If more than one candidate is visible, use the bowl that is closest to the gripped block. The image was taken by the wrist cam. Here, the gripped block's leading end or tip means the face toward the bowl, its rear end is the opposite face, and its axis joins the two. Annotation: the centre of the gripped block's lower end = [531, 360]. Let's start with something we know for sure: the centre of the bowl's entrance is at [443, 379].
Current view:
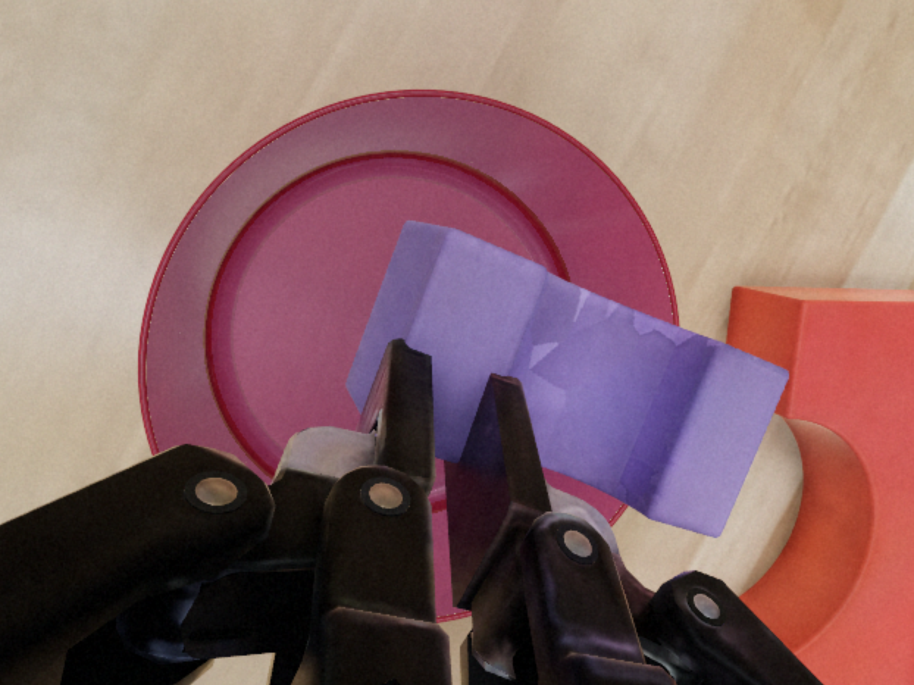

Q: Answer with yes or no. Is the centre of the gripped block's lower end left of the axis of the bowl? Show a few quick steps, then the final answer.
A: Leading end at [531, 360], bowl at [443, 379]
Gap along the axis ≈ 0.8 mm
Pushed straight in, it lands at [530, 360]
Its miss has a component of 87.5 px right
Scale that way ≈ 4.31 px/mm
Offset = 87.5 / 4.31 = 20.3 mm
=> no
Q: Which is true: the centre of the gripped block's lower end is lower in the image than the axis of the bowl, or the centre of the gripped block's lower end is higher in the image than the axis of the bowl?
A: higher
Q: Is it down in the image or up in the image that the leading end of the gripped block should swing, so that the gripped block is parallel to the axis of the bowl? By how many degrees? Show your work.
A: Leading end at [531, 360]
30 mm back along its center line: [583, 392]
If it were straight, that would be at [585, 393]
The difference has a component of 1.1 px up in the image
At about 5.03 px/mm, that's 1.1 / 5.03 = 0.2 mm
Its rear end leans asin(0.2 / 30) = 0° that way
=> 0 degrees
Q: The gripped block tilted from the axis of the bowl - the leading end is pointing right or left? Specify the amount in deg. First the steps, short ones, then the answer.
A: Leading end at [531, 360]
30 mm back along its center line: [583, 392]
If it were straight, that would be at [585, 393]
The difference has a component of 2.1 px left
At about 4.79 px/mm, that's 2.1 / 4.79 = 0.4 mm
Its rear end leans asin(0.4 / 30) = 1° that way, so its leading end points right
=> right, 1 degree
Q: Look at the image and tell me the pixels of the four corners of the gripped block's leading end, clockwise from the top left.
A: [404, 217], [693, 338], [635, 478], [342, 386]
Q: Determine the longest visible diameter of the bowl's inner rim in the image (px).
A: 540 px
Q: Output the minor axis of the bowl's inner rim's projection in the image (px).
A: 513 px
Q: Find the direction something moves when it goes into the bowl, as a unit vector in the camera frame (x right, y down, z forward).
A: [-0.37, -0.25, 0.90]
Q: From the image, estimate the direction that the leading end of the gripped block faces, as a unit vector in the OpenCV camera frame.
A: [-0.35, -0.24, 0.90]
